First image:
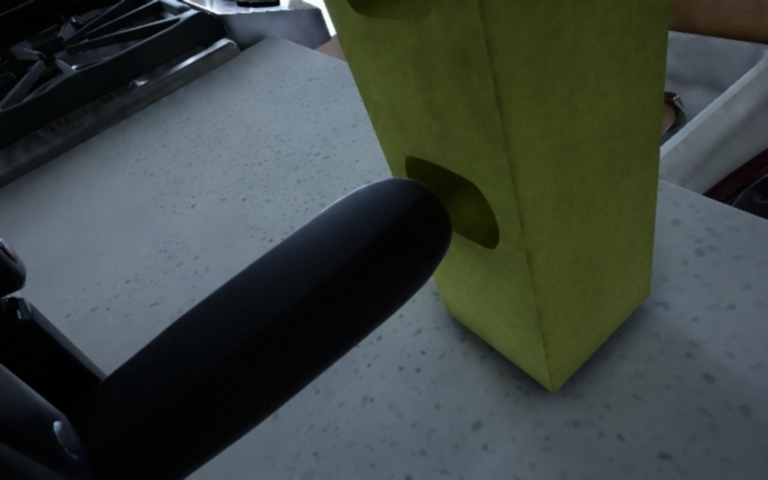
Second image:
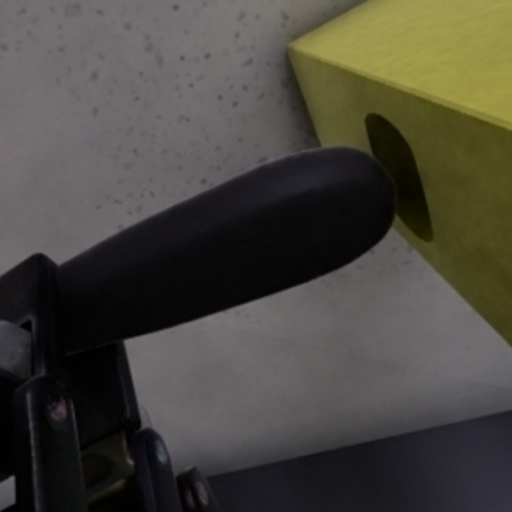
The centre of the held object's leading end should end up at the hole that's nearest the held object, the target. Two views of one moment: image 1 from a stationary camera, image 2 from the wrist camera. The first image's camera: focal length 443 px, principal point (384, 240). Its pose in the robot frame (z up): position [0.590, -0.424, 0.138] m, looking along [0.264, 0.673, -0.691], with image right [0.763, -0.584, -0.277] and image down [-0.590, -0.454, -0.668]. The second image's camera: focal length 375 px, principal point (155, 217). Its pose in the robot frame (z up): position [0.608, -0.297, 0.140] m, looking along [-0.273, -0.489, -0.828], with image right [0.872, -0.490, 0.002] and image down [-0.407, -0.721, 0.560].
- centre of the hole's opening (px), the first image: (448, 201)
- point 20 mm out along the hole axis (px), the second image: (308, 215)
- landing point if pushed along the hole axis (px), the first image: (442, 193)
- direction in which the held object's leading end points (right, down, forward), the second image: [0.88, -0.39, -0.29]
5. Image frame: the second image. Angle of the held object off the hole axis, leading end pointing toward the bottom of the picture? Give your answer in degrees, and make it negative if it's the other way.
1
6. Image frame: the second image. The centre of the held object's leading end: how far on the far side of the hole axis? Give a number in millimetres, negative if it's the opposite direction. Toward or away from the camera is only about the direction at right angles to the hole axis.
-2.6
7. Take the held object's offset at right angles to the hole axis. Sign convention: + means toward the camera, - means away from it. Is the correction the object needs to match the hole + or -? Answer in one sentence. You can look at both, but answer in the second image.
The correction is -.
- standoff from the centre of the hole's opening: 1.9 mm
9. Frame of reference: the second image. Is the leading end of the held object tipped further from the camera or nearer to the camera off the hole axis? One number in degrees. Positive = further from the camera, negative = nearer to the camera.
-1
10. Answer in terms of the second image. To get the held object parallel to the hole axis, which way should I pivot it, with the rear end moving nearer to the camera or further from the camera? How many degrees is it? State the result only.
nearer, 1°
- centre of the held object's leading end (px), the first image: (436, 197)
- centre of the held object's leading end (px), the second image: (391, 180)
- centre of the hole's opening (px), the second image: (397, 178)
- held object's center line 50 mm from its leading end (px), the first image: (262, 334)
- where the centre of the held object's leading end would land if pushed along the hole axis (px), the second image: (400, 176)
